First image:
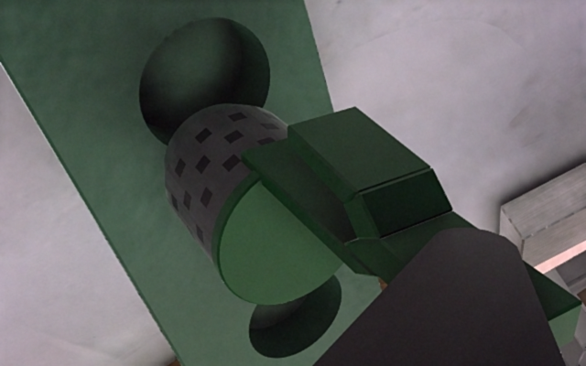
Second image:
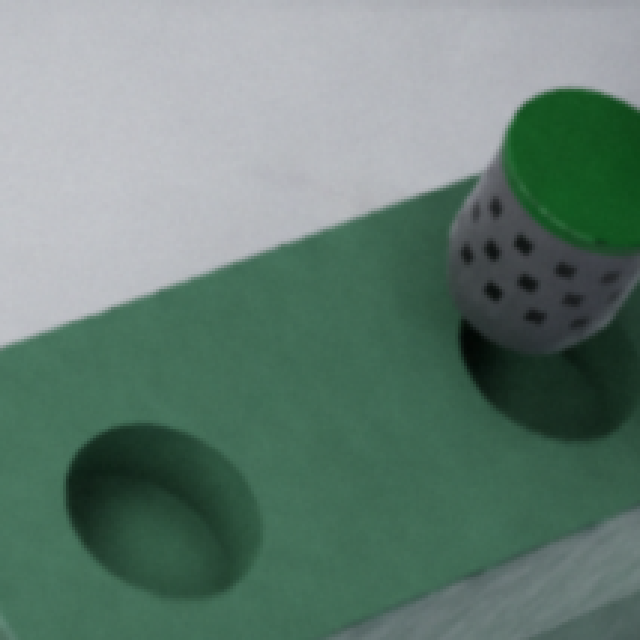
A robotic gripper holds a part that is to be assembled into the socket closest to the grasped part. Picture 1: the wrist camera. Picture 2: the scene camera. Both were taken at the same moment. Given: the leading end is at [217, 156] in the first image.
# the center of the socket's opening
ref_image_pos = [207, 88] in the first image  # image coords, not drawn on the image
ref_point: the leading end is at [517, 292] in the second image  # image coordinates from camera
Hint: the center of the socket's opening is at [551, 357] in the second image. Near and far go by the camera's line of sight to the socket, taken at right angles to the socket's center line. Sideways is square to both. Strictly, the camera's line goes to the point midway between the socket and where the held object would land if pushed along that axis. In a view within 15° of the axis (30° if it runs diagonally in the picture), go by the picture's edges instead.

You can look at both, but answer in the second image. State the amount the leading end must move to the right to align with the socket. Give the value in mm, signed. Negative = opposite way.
8.4
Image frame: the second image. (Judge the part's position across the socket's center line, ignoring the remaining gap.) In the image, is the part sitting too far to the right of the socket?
No
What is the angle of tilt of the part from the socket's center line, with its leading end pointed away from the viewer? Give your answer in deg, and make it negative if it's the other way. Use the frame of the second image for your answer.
-0.3
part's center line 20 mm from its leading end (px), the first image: [271, 210]
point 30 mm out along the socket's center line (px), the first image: [290, 154]
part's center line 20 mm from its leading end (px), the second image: [577, 201]
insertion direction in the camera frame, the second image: [-0.35, 0.51, 0.78]
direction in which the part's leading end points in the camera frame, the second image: [-0.34, 0.52, 0.78]
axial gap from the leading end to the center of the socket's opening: 10.7 mm
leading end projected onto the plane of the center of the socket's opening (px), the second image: [486, 338]
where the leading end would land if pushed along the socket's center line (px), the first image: [193, 133]
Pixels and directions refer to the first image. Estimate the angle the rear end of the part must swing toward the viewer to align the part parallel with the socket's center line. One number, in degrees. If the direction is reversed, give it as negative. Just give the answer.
-0.3
